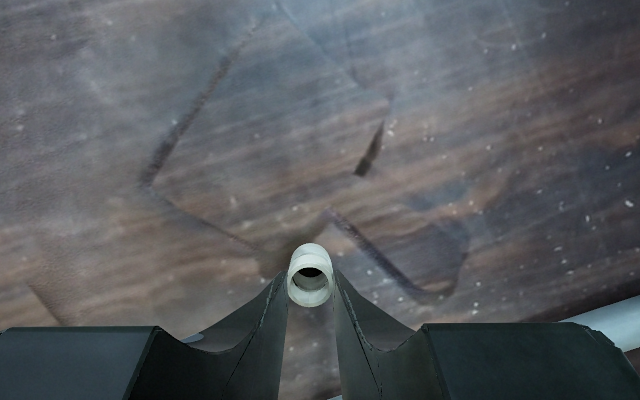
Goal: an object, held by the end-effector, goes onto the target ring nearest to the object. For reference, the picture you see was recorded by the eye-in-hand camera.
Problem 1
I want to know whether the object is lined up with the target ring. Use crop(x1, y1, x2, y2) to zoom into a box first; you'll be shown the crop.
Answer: crop(250, 220, 350, 320)
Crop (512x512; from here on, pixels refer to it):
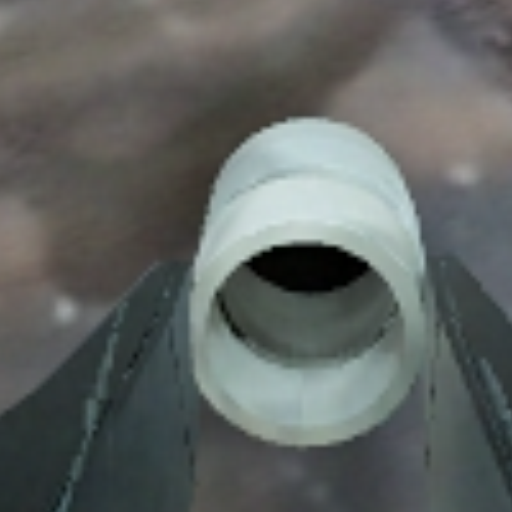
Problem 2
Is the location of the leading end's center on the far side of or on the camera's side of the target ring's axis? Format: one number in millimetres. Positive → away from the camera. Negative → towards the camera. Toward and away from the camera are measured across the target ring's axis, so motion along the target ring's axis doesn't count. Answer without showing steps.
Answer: 0.3
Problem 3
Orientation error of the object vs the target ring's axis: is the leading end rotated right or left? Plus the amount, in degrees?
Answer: 1 deg right
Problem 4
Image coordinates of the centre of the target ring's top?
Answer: (310, 273)
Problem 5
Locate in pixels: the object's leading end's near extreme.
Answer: (311, 174)
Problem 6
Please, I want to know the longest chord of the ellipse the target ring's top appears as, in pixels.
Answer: 227
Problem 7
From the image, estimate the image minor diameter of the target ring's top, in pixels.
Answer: 216
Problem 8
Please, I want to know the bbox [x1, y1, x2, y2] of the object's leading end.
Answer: [193, 175, 422, 389]
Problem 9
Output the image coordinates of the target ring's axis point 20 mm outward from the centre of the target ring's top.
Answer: (307, 359)
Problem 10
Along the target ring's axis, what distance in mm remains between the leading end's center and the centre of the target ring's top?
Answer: 2.0 mm
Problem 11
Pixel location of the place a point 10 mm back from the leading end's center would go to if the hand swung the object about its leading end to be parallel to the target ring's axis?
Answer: (306, 325)
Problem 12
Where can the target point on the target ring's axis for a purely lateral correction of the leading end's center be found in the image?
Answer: (310, 280)
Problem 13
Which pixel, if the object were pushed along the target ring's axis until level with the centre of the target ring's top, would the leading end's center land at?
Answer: (308, 276)
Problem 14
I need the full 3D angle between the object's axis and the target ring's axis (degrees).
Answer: 4
